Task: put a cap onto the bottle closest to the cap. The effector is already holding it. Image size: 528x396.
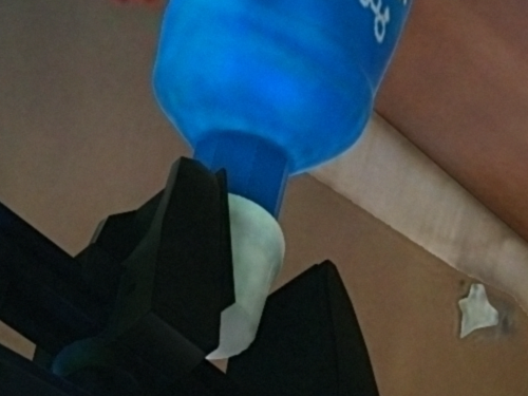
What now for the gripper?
Tilt the cap's tail end 24 deg further from the camera, pivoting on its leading end. Then guide it straight on.
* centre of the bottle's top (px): [229, 212]
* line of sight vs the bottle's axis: 69 deg
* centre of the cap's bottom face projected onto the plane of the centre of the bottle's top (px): [229, 211]
